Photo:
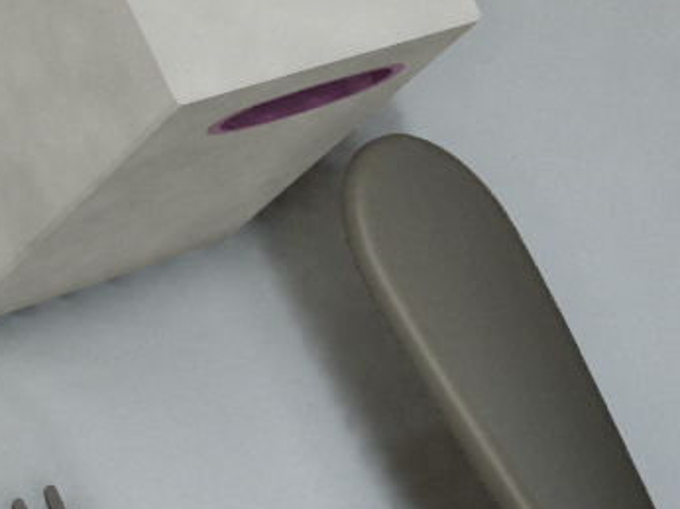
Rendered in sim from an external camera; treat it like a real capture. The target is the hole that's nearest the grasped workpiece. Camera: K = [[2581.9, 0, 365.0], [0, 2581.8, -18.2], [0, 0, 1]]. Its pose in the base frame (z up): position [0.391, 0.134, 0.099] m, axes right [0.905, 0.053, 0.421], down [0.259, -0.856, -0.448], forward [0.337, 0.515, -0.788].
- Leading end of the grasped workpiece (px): (376, 137)
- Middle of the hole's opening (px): (306, 99)
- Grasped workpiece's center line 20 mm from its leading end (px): (470, 316)
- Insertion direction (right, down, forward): [-0.44, -0.86, 0.25]
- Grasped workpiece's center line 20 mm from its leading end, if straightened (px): (467, 318)
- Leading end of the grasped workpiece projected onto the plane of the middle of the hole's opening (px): (346, 79)
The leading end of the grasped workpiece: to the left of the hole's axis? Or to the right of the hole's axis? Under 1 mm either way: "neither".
Right
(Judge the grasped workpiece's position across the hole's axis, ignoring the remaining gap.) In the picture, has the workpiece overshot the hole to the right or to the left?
It has overshot to the right.
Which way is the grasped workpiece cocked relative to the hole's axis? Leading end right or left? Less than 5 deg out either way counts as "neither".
neither
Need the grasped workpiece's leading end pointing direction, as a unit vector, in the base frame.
[-0.56, 0.83, 0.00]
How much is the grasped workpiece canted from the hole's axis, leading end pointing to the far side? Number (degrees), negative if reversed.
-1
